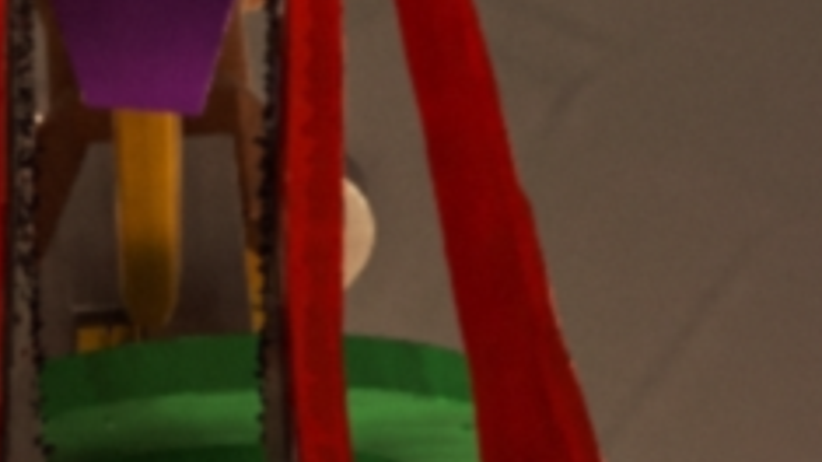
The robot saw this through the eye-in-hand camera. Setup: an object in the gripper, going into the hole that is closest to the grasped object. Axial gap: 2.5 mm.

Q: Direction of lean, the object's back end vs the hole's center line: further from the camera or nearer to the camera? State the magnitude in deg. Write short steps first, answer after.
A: If it were straight, the object would be seen about 22° from end-on
It's seen about 30° from end-on
Its back end leans 30 - 22 = 8° further from the camera, so its leading end points nearer to the camera
Answer: Further, 8°
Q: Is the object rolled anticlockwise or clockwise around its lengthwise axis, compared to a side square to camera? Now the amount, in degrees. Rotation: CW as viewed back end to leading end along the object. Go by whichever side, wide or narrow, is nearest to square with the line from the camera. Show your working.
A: Across its leading end, its midline runs from (129, 304) to (172, 308)
Square to the camera, that would run from (129, 307) to (172, 306)
So it's rolled about 8° clockwise
Answer: Clockwise, 8°
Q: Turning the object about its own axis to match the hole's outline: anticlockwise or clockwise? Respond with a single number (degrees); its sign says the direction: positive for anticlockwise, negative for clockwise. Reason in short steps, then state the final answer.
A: Across its leading end, its midline runs from (129, 304) to (172, 308)
Matched to the hole, that would run from (129, 308) to (172, 305)
So it's rolled about 11° clockwise
Answer: 11
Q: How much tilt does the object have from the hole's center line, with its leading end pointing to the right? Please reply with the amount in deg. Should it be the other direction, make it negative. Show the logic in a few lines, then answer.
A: Leading end at (151, 306)
30 mm back along its center line: (147, 112)
If it were straight, that would be at (153, 156)
The difference has a component of 5.7 px to the left
At about 12.77 px/mm, that's 5.7 / 12.77 = 0.4 mm
Its back end leans asin(0.4 / 30) = 1° that way, so its leading end points to the right
Answer: 1
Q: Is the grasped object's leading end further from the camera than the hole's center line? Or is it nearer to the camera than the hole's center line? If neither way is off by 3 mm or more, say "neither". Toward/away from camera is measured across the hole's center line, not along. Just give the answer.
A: neither
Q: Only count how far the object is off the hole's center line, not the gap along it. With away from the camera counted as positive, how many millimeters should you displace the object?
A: -2.0 mm
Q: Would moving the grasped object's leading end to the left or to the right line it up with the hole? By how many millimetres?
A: Left, 3.9 mm
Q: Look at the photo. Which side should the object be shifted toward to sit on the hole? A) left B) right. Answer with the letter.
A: A
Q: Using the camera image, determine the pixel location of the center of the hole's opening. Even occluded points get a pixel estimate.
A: (108, 338)
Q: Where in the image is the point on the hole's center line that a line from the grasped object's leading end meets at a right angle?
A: (108, 327)
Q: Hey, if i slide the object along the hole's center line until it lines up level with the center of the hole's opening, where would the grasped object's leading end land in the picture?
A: (150, 317)
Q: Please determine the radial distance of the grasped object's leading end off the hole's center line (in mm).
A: 4.4 mm
